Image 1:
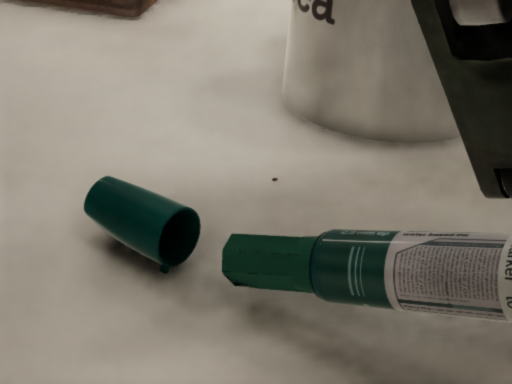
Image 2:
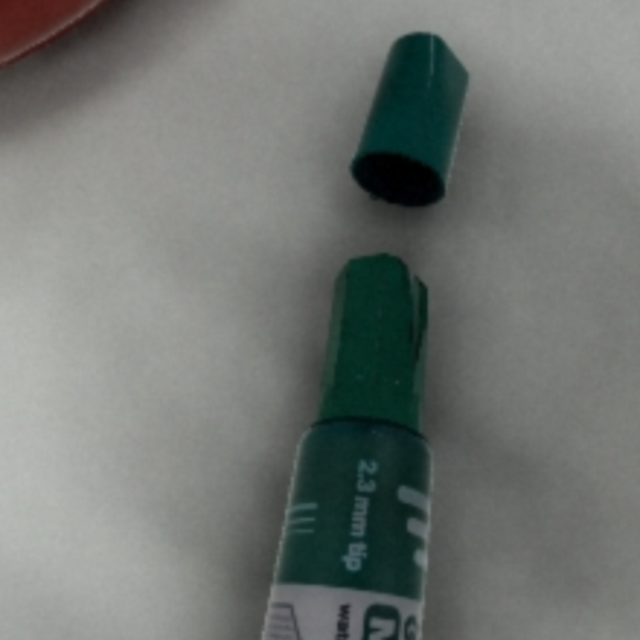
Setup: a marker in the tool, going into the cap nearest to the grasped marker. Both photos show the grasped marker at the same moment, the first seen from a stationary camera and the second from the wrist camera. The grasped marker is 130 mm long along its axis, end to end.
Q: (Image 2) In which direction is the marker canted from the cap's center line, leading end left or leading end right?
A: left

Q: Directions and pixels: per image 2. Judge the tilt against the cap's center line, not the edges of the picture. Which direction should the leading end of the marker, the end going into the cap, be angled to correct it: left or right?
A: right

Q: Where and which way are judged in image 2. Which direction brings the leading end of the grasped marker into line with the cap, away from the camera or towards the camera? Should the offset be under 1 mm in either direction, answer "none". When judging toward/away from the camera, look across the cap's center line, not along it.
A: none

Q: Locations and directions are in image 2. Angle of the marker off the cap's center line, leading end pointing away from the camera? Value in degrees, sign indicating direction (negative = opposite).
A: 16
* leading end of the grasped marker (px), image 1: [236, 259]
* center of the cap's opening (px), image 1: [178, 237]
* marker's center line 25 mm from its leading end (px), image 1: [314, 264]
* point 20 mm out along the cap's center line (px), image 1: [230, 262]
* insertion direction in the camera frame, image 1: [-0.75, -0.32, 0.58]
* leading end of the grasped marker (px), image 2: [382, 282]
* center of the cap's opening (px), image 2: [396, 180]
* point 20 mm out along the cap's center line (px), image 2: [368, 277]
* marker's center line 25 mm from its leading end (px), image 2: [369, 419]
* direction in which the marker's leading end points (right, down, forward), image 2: [0.16, -0.91, 0.39]
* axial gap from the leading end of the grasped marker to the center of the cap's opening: 20.1 mm
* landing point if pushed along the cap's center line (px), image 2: [410, 184]
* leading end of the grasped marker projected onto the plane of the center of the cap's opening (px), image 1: [185, 234]

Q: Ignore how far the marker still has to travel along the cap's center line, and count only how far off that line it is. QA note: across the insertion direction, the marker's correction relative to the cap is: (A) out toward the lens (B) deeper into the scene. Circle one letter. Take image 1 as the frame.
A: A

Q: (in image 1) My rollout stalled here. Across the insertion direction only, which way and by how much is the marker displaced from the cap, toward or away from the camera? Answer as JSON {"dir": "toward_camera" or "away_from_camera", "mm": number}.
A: {"dir": "away_from_camera", "mm": 2.1}
